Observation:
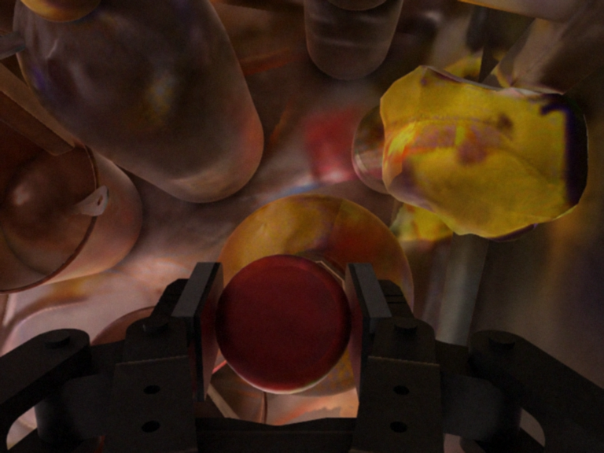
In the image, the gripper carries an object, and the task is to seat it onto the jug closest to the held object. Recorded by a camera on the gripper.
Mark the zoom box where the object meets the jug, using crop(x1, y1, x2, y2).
crop(160, 190, 380, 410)
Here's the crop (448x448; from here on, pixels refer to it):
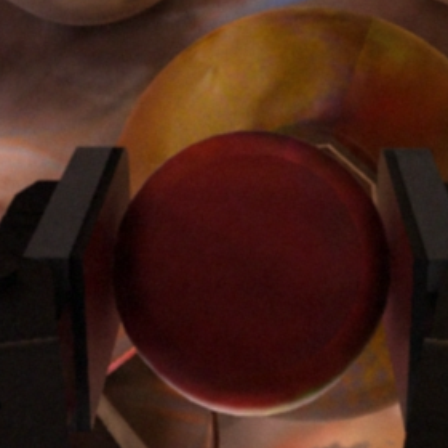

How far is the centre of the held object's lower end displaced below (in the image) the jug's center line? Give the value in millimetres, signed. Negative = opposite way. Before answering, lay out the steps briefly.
Leading end at (253, 286), jug at (303, 221)
Gap along the axis ≈ 25.6 mm
Pushed straight on, it lands at (262, 271)
Its miss has a component of 50.1 px down in the image
Scale that way ≈ 6.05 px/mm
Offset = 50.1 / 6.05 = 8.3 mm
Answer: 8.3

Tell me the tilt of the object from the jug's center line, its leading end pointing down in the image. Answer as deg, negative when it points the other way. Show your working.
Leading end at (253, 286)
20 mm back along its center line: (253, 263)
If it were straight, that would be at (243, 302)
The difference has a component of 38.3 px up in the image
At about 8.02 px/mm, that's 38.3 / 8.02 = 4.8 mm
Its rear end leans asin(4.8 / 20) = 14° that way, so its leading end points down in the image
Answer: 14

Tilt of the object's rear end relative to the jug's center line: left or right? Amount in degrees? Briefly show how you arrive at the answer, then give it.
Leading end at (253, 286)
20 mm back along its center line: (253, 263)
If it were straight, that would be at (243, 302)
The difference has a component of 9.6 px right
At about 7.87 px/mm, that's 9.6 / 7.87 = 1.2 mm
Its rear end leans asin(1.2 / 20) = 3° that way, so its leading end points left
Answer: Right, 3°

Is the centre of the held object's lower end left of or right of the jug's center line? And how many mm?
Left, 6.8 mm

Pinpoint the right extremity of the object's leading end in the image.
(376, 288)

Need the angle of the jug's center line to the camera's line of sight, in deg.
2°

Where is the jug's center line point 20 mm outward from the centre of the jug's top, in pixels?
(301, 227)

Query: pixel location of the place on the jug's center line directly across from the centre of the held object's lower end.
(300, 228)
